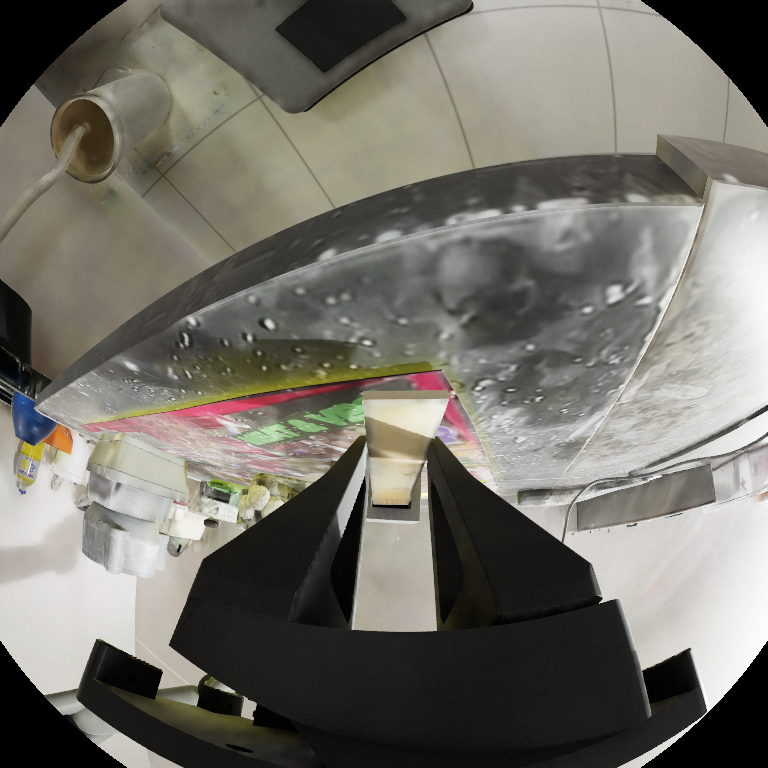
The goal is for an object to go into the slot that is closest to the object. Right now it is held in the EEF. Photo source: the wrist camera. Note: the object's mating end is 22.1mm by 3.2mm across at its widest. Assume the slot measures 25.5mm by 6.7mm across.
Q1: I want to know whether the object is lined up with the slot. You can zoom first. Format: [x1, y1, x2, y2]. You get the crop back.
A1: [330, 430, 430, 530]
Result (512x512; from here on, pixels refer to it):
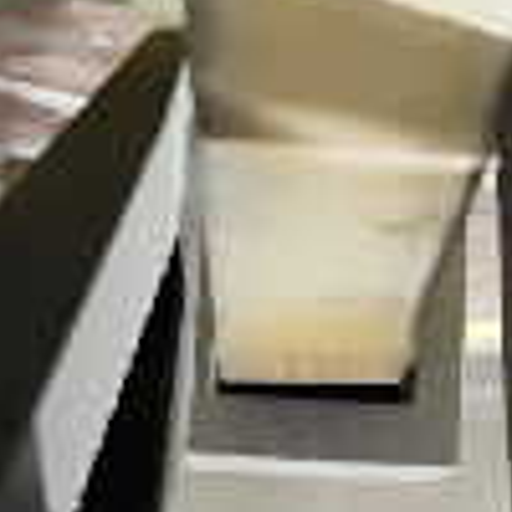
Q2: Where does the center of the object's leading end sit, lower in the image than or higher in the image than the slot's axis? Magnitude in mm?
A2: 0 mm
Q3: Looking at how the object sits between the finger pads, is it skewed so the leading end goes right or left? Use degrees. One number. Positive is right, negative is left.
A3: -2.3
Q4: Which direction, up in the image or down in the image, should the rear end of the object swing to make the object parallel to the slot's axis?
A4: down
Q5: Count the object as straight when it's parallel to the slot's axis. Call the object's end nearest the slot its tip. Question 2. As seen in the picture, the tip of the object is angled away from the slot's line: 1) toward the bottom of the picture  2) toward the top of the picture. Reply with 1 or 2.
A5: 1
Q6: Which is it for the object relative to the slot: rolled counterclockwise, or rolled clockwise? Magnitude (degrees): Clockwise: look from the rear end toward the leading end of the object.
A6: counterclockwise, 2.5°
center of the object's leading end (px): (310, 371)
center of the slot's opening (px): (312, 373)
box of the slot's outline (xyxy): [208, 341, 416, 405]
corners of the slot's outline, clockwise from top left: (212, 341), (416, 352), (414, 405), (208, 393)
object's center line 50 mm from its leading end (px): (323, 262)
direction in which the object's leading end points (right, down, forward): [0.00, 0.55, 0.84]
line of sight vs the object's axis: 12.1°
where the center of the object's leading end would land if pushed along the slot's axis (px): (310, 373)
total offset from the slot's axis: 0 mm
